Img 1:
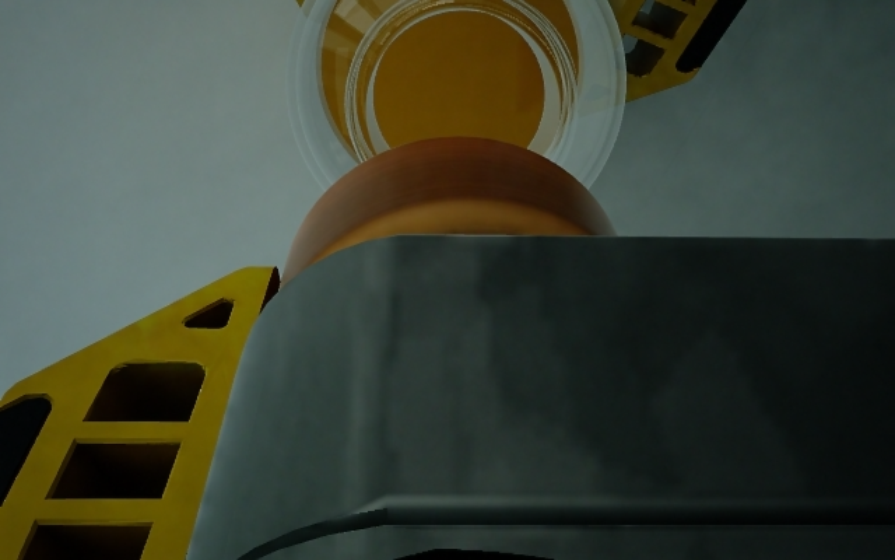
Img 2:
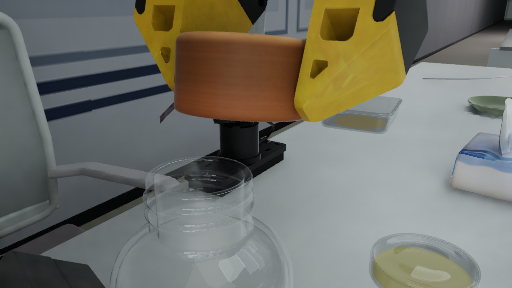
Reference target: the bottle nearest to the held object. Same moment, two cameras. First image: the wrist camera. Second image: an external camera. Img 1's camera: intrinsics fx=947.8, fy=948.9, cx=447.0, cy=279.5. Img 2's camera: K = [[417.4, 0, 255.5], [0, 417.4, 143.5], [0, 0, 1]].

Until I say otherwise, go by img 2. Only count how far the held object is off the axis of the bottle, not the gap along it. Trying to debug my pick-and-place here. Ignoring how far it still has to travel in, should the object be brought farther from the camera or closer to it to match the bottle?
Closer
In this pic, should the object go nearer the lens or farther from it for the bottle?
Nearer
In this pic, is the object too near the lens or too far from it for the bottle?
Too far
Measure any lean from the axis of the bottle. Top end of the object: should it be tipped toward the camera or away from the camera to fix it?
toward
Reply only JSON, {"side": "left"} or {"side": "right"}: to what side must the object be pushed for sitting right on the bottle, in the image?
{"side": "left"}
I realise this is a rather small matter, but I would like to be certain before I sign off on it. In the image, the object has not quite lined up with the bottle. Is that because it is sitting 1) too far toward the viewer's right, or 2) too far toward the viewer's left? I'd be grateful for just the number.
1
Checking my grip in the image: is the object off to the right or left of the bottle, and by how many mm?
Right, 15.4 mm
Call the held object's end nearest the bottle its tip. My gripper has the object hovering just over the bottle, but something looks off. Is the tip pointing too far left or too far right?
Too far left.
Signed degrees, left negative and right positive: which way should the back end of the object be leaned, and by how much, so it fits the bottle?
-4°
